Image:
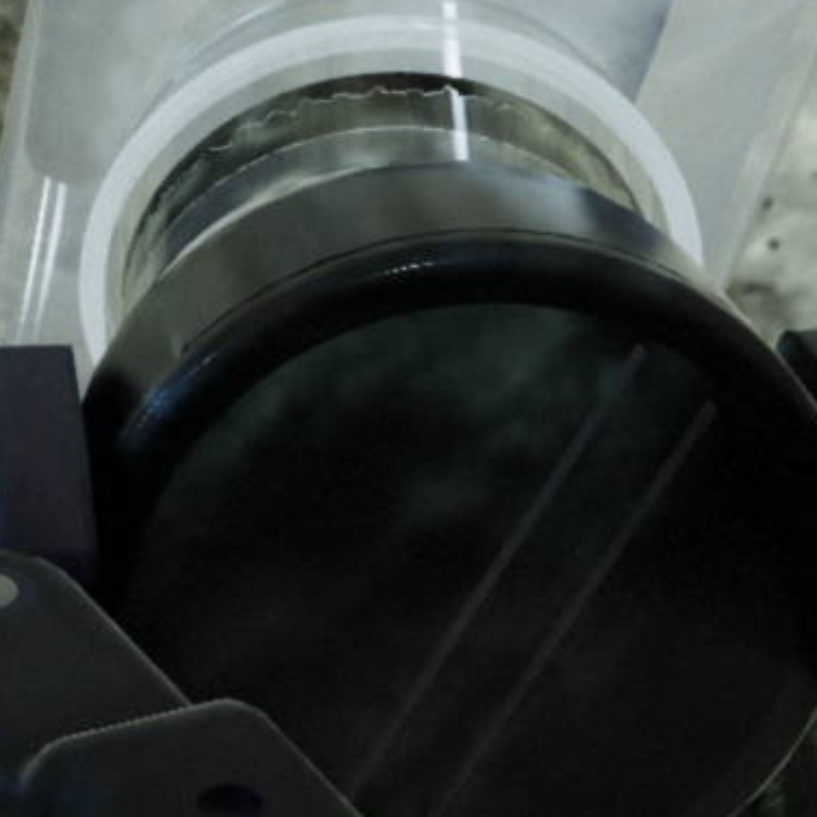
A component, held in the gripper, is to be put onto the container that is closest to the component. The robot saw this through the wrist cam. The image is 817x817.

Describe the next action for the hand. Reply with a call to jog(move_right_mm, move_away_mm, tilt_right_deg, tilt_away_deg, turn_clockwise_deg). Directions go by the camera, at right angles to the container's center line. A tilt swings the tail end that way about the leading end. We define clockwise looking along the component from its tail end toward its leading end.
jog(-1.3, 2.7, -8, 11, 0)

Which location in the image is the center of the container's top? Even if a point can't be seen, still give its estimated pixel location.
x=390, y=399

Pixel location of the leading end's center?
x=414, y=493

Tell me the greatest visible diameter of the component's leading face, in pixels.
712

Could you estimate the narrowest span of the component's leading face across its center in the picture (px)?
622

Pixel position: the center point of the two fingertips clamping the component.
x=408, y=425

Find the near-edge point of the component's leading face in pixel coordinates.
x=378, y=161

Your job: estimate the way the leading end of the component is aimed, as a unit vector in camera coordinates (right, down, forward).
[0.02, -0.38, 0.92]

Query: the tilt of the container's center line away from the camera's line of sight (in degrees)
36

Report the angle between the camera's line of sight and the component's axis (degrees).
28

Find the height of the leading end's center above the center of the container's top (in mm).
17

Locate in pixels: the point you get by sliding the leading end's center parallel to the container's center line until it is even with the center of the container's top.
x=404, y=372
